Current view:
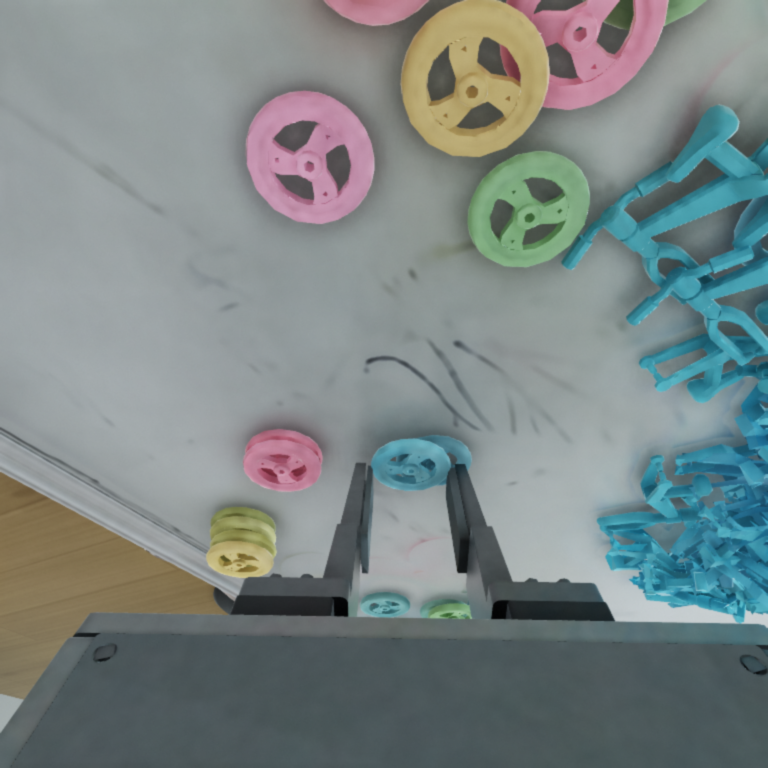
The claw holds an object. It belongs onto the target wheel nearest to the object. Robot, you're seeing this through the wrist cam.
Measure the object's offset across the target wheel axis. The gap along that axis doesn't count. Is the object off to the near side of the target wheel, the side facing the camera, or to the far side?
near
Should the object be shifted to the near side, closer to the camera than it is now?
No
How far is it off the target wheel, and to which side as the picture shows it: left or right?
9.0 mm to the left
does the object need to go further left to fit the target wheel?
no
